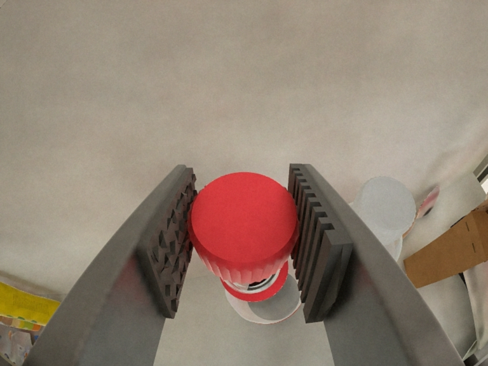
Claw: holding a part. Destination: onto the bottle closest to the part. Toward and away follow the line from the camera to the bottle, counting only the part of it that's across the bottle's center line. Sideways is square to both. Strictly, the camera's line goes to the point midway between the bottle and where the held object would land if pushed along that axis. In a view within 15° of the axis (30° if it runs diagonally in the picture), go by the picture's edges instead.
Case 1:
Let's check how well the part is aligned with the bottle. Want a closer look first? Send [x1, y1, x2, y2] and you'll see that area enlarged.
[160, 150, 320, 310]
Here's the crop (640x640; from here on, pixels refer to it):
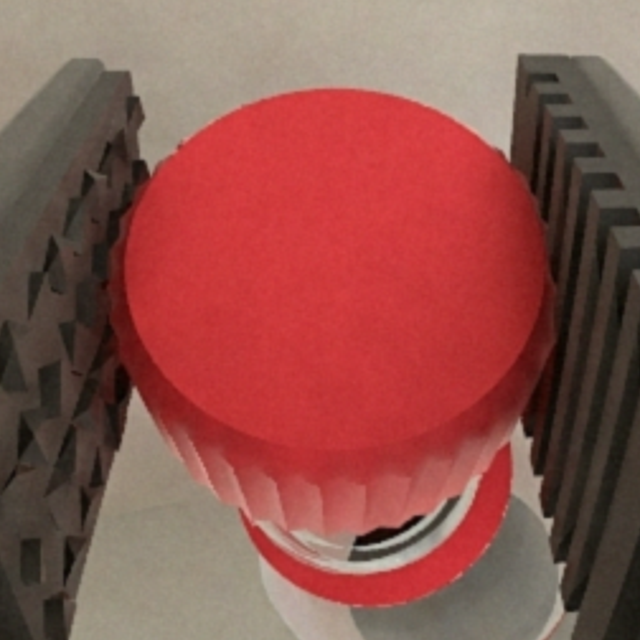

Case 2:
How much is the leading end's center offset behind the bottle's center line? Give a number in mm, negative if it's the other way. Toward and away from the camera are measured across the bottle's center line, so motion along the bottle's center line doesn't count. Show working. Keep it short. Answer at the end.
Leading end at (336, 353), bottle at (349, 437)
Gap along the axis ≈ 19.7 mm
Pushed straight on, it lands at (372, 418)
Its miss has a component of 4.9 px away from the viewer
Scale that way ≈ 9.53 px/mm
Offset = 4.9 / 9.53 = 0.5 mm
Answer: 0.5

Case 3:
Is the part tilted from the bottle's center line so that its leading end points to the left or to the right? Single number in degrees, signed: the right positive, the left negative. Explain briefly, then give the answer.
Leading end at (336, 353)
10 mm back along its center line: (335, 294)
If it were straight, that would be at (310, 306)
The difference has a component of 27.7 px to the right
At about 14.37 px/mm, that's 27.7 / 14.37 = 1.9 mm
Its top leans asin(1.9 / 10) = 11° that way, so its leading end points to the left
Answer: -11
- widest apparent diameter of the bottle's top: 254 px
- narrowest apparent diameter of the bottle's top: 237 px
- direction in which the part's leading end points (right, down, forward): [0.01, 0.63, 0.78]
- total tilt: 11°
